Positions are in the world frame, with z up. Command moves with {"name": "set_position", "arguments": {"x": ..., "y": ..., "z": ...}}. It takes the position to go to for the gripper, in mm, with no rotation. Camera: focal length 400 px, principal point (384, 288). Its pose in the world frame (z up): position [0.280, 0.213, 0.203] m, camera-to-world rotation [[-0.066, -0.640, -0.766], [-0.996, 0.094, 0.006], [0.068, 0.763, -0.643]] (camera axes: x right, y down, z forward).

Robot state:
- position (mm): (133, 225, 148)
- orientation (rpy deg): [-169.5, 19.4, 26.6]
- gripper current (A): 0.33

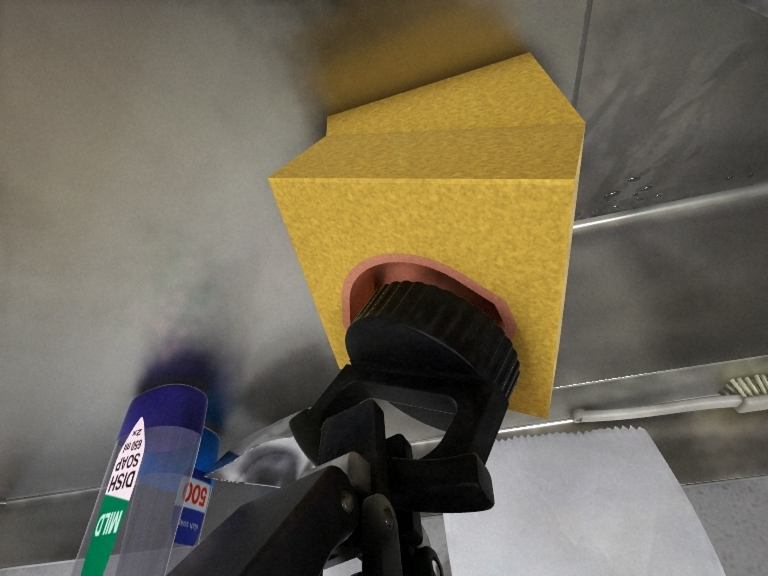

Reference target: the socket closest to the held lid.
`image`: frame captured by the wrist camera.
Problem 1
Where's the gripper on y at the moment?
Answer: 225
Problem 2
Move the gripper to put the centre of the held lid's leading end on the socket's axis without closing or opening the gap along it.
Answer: {"name": "set_position", "arguments": {"x": 131, "y": 235, "z": 143}}
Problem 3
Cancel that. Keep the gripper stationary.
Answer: {"name": "set_position", "arguments": {"x": 133, "y": 225, "z": 148}}
